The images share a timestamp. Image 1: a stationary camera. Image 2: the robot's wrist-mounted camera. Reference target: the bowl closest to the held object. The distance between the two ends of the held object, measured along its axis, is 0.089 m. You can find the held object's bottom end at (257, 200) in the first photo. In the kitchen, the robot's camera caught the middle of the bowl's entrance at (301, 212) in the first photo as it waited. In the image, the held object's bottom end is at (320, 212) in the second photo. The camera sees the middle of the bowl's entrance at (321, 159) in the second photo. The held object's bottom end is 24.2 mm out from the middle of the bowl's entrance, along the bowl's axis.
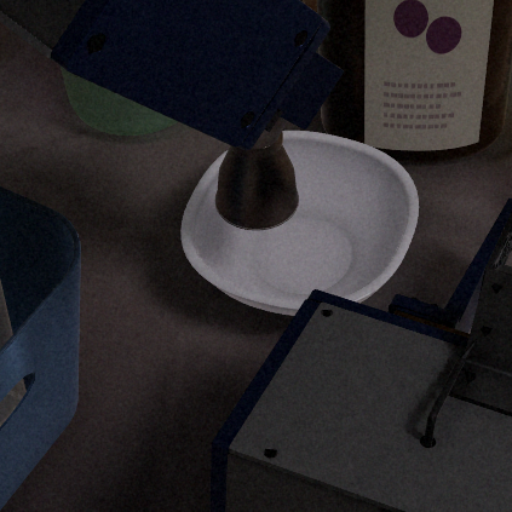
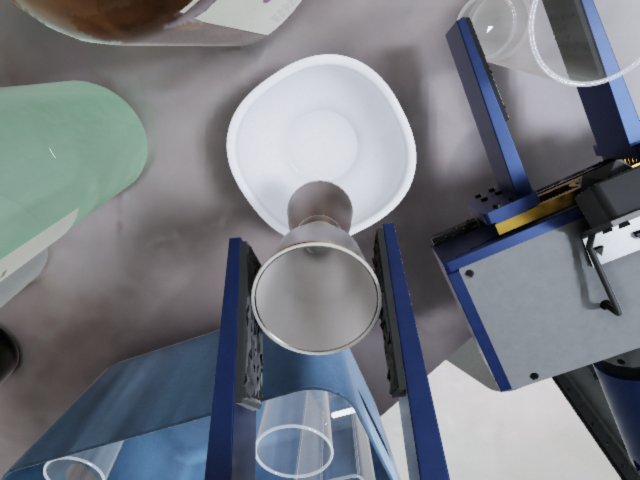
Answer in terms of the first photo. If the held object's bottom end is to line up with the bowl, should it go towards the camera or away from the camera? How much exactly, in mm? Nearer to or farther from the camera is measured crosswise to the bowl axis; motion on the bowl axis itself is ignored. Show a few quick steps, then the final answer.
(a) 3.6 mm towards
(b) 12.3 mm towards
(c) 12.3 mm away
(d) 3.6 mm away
The first photo: leading end at (257, 200), bowl at (301, 212)
The second photo: leading end at (320, 212), bowl at (321, 159)
Let g be the gap along the axis, d the offset away from the first photo's camera, and s the offset to the right in the first photo
s ≈ -18.5 mm
In the first photo it looks 6.2 mm out along the axis: 0.66 g + 0.75 d + 0.02 s = 6.2
In the second photo it looks 0.3 mm across the axis (right is positive): -0.84 d + 0.54 s = 0.3
Solving: g = 23.9 mm, d = -12.3 mm
So: c
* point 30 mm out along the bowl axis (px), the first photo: (299, 166)
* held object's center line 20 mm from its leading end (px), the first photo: (256, 166)
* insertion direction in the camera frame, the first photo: [-0.04, 0.71, 0.70]
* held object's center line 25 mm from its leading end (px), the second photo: (320, 230)
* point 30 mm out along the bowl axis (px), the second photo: (321, 175)
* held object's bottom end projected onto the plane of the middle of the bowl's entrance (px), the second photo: (320, 196)
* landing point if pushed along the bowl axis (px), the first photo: (260, 237)
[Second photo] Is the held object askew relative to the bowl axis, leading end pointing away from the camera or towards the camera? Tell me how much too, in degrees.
3° away
